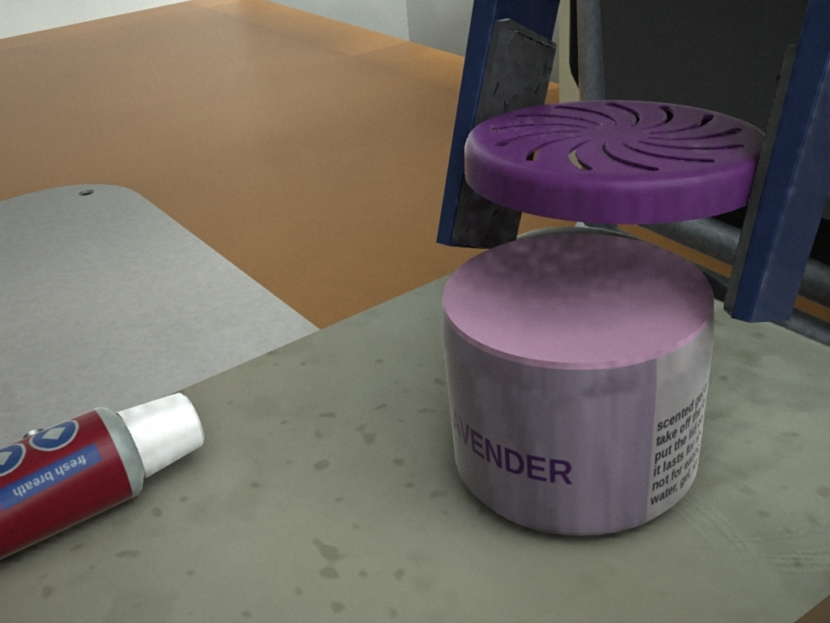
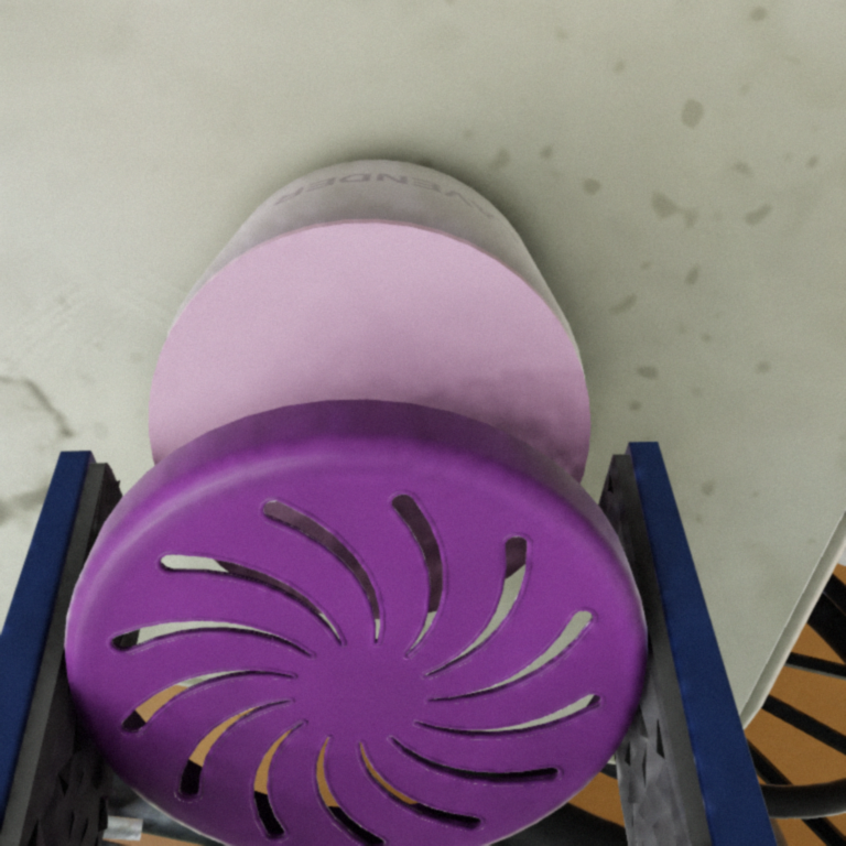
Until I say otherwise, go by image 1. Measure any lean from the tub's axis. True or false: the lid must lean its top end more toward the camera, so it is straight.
True
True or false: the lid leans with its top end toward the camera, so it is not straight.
False
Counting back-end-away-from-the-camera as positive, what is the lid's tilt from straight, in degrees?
4.3 degrees
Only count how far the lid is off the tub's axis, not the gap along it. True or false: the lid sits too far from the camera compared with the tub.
True
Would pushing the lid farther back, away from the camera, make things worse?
Yes
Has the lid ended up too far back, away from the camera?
Yes
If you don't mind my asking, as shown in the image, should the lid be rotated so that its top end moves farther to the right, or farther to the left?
Its top end should move 1.6° farther to the left.
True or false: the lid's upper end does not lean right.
false
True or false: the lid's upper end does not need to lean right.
true
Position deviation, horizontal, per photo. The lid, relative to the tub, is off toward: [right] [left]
Right
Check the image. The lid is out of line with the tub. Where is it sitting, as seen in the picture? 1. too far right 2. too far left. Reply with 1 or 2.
1
